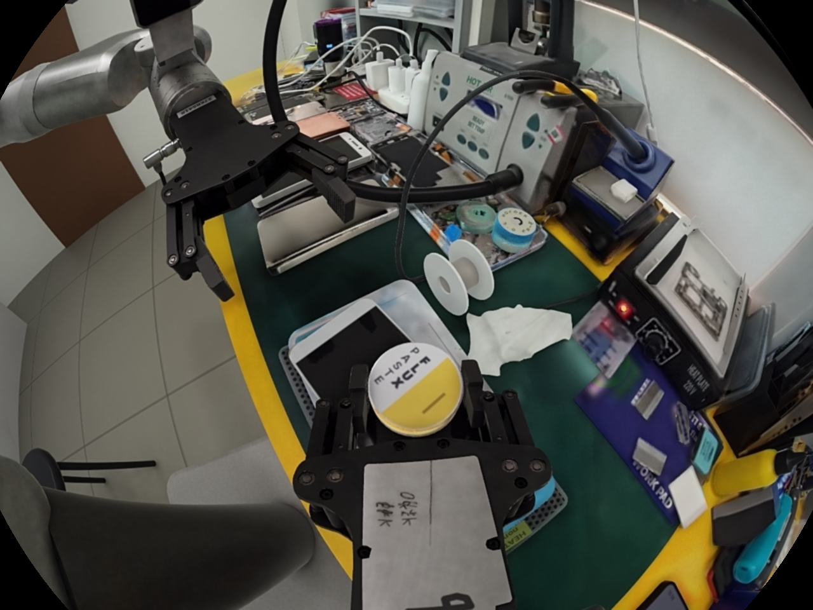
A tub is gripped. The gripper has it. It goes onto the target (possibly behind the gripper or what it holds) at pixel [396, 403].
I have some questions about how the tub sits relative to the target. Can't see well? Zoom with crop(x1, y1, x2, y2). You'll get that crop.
crop(240, 120, 730, 610)
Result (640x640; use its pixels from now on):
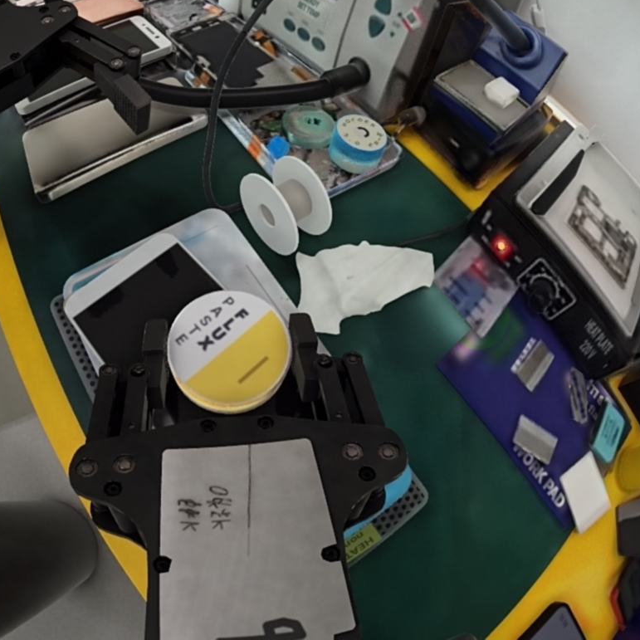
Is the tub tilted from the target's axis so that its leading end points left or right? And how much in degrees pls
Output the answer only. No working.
Right, 1°
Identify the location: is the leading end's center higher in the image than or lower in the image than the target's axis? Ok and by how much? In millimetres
Higher, 5 mm
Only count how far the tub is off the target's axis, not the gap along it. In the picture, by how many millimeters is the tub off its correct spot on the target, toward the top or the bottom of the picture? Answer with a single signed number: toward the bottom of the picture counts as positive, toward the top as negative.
-5 mm
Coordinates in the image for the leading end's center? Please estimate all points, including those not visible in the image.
[229, 357]
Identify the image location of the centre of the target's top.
[204, 370]
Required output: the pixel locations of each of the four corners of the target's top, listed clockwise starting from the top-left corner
[57, 303], [168, 225], [371, 429], [253, 543]
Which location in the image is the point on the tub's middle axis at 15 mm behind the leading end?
[229, 346]
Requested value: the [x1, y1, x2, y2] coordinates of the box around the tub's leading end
[171, 306, 286, 414]
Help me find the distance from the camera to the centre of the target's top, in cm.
17.7 cm
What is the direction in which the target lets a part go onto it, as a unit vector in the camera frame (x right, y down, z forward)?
[0.00, 0.53, 0.85]
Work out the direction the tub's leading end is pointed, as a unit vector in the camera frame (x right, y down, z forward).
[0.01, 0.56, 0.83]
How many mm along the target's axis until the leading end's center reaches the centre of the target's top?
Hard to tell from nearly end-on: probably 0 to 10 mm. A side view would help.
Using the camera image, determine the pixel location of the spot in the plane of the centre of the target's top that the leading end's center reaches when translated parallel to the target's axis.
[228, 360]
